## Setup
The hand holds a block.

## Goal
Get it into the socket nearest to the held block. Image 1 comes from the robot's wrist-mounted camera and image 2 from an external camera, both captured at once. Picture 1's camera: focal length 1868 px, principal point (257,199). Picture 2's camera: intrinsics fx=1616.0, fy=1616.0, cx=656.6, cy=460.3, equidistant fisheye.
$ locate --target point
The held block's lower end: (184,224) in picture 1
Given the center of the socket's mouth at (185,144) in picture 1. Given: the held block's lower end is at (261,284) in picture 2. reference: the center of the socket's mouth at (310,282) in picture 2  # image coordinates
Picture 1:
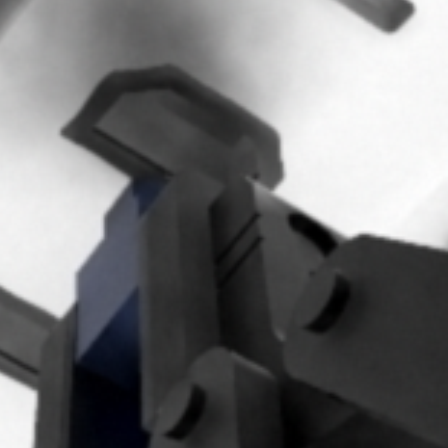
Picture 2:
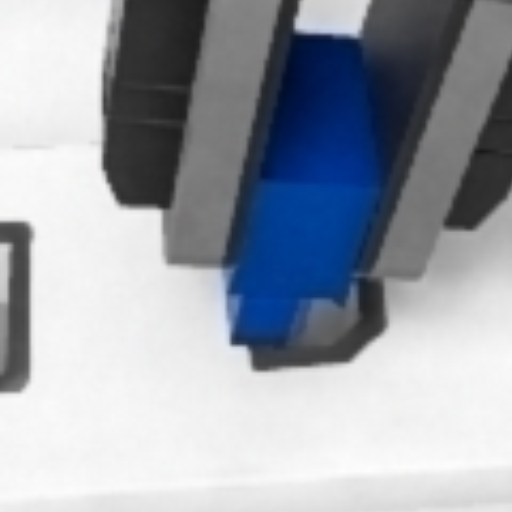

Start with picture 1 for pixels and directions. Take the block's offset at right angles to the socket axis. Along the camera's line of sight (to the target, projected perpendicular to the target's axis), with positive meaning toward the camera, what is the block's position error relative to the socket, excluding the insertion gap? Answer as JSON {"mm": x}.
{"mm": -7}
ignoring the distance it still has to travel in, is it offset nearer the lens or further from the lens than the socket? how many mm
further from the lens, 7 mm
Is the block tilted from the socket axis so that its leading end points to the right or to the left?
left
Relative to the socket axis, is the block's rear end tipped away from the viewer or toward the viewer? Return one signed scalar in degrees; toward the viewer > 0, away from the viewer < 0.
7
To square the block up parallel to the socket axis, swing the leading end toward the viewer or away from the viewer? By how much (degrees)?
7° toward
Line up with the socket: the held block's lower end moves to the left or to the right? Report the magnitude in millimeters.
1 mm left
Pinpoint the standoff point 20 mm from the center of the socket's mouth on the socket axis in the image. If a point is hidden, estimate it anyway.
(172,262)
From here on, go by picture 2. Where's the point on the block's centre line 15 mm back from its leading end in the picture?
(287,186)
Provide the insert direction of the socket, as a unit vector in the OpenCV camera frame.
[-0.20, 0.58, 0.79]
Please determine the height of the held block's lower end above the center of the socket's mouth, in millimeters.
5
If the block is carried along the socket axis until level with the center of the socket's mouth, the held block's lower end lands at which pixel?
(260,316)
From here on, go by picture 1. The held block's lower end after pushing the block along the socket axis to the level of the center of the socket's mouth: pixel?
(187,195)
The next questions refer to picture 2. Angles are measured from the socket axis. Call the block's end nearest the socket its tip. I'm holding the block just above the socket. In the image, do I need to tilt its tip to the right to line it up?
Yes
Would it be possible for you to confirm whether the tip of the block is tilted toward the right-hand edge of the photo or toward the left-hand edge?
It is tilted toward the left-hand edge.
